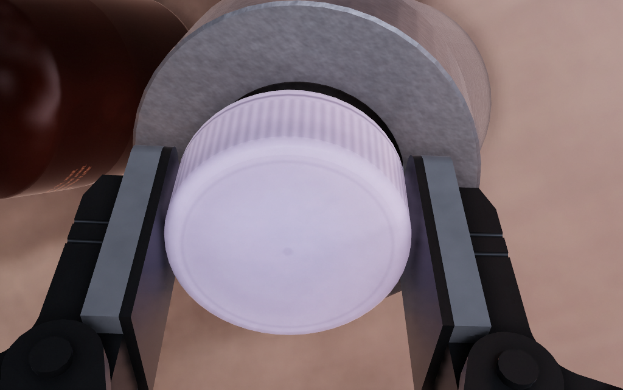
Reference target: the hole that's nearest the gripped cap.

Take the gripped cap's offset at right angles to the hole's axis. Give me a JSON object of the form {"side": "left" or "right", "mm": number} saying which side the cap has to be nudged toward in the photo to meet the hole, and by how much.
{"side": "right", "mm": 1.4}
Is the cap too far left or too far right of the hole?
left
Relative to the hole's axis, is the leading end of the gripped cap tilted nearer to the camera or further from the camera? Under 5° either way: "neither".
neither
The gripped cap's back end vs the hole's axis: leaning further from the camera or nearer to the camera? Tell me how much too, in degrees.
1° further
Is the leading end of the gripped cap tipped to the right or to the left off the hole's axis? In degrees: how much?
8° left
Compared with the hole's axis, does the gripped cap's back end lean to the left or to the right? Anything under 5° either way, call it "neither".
right
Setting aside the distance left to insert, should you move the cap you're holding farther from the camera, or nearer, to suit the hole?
Farther
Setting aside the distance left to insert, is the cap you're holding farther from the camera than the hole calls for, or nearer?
Nearer
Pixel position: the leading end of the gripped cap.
(291, 189)
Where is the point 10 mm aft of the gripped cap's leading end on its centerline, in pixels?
(290, 220)
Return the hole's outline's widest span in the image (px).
203
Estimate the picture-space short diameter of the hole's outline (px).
175
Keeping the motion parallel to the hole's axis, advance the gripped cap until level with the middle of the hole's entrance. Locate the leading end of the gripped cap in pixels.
(302, 150)
